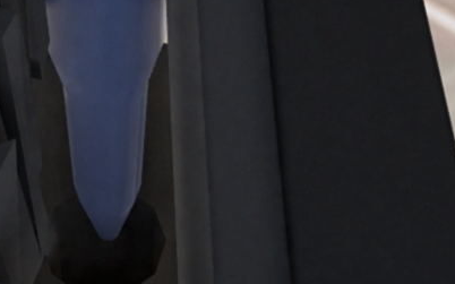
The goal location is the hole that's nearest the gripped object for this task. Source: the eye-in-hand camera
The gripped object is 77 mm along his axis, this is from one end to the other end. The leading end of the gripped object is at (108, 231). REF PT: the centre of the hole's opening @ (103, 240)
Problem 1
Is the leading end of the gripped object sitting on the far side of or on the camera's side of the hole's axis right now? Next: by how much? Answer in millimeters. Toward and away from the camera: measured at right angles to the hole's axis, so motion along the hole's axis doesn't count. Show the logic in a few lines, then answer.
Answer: Leading end at (108, 231), hole at (103, 240)
Gap along the axis ≈ 1.9 mm
Pushed straight in, it lands at (108, 241)
Its miss has a component of 2.1 px towards the camera
Scale that way ≈ 9.58 px/mm
Offset = 2.1 / 9.58 = 0.2 mm
Answer: Camera's side, 0.2 mm

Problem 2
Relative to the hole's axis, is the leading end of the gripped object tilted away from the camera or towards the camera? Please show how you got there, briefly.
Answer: Leading end at (108, 231)
20 mm back along its center line: (105, 91)
If it were straight, that would be at (102, 107)
The difference has a component of 17.2 px away from the camera
At about 10.08 px/mm, that's 17.2 / 10.08 = 1.7 mm
Its tail end leans asin(1.7 / 20) = 5° that way, so its leading end points towards the camera
Answer: Towards

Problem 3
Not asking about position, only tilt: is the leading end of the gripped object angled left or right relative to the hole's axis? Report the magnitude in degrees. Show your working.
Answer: Leading end at (108, 231)
20 mm back along its center line: (105, 91)
If it were straight, that would be at (102, 107)
The difference has a component of 3.7 px right
At about 12.22 px/mm, that's 3.7 / 12.22 = 0.3 mm
Its tail end leans asin(0.3 / 20) = 1° that way, so its leading end points left
Answer: Left, 1°
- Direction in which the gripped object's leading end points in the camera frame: [0.03, 0.75, 0.66]
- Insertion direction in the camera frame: [0.04, 0.69, 0.72]
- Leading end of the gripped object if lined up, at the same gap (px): (103, 229)
